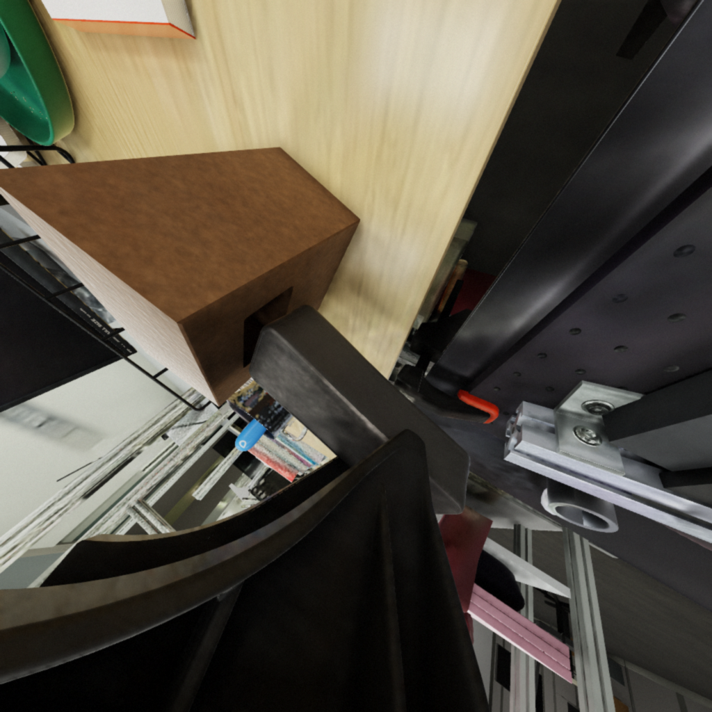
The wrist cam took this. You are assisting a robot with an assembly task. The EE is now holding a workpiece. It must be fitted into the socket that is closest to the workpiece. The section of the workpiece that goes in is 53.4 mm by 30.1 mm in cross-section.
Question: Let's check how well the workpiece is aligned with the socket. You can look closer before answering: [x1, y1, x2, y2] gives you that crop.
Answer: [200, 150, 550, 500]
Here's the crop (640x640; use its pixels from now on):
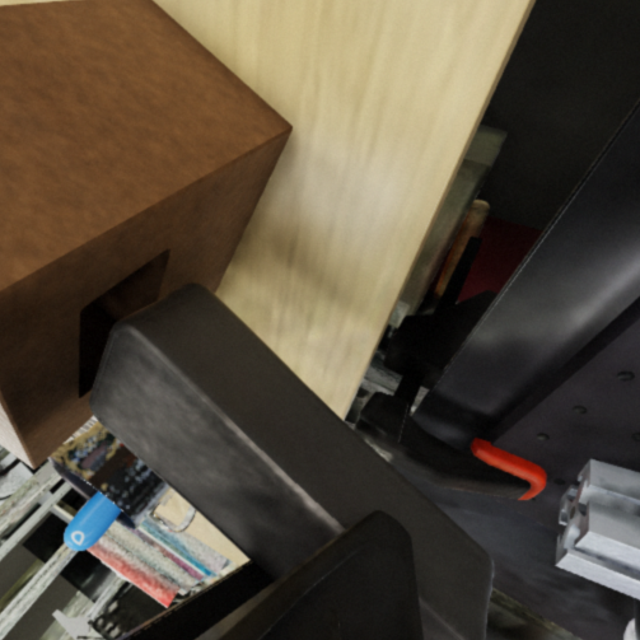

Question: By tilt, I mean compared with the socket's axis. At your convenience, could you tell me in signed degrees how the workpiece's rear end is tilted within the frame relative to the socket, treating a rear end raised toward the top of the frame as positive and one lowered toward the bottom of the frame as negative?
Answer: -4.6°

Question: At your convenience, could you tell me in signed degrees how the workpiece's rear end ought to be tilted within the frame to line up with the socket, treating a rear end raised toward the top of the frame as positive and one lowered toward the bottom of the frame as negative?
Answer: +4.6°

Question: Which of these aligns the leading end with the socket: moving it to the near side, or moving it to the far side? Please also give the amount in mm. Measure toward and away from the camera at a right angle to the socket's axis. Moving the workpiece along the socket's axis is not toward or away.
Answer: near side, 3 mm

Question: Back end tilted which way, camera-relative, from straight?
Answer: Toward the camera.

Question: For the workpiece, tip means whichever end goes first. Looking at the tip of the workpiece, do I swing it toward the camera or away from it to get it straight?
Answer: Toward

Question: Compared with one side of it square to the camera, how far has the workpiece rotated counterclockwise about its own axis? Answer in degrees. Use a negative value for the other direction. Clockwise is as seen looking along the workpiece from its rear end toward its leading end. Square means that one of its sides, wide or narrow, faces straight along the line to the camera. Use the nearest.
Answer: -34.1

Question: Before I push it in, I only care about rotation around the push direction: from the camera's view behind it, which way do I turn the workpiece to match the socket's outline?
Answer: Counterclockwise

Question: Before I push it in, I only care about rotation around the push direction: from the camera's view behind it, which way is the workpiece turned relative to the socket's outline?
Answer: Clockwise

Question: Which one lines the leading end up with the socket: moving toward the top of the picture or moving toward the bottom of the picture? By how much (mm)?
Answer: 0 mm
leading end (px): (133, 343)
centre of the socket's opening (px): (120, 332)
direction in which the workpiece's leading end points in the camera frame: [-0.72, -0.69, -0.02]
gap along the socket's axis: 4 mm
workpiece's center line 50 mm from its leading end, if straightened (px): (258, 443)
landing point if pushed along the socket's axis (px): (122, 334)
